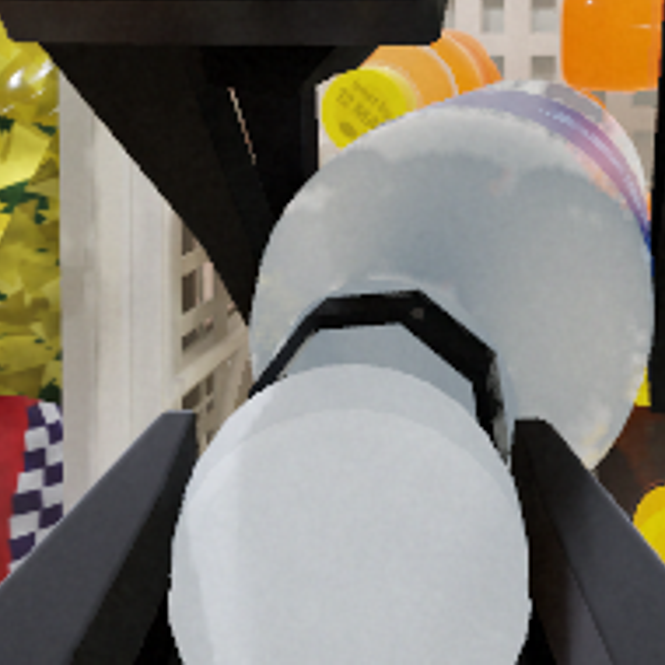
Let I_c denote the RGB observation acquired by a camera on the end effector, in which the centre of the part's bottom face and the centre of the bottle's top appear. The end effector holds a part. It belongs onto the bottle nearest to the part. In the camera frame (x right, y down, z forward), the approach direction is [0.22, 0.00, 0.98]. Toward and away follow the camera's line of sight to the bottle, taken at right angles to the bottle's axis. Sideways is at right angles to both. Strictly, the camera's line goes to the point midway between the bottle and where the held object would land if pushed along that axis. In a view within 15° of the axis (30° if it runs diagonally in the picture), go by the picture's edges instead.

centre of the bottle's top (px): (371, 435)
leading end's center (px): (351, 525)
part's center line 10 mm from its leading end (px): (349, 583)
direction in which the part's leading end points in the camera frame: [0.01, -0.04, 1.00]
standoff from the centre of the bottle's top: 4.4 mm
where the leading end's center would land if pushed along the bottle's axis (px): (362, 506)
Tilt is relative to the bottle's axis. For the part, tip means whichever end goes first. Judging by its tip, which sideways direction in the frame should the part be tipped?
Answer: Right
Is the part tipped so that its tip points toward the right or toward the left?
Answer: Its tip points toward the left.
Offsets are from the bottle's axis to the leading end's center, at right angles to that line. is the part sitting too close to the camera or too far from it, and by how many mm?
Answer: too far from the camera, 6.2 mm
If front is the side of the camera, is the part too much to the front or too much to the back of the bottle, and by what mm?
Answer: Too much to the back, 6.2 mm.
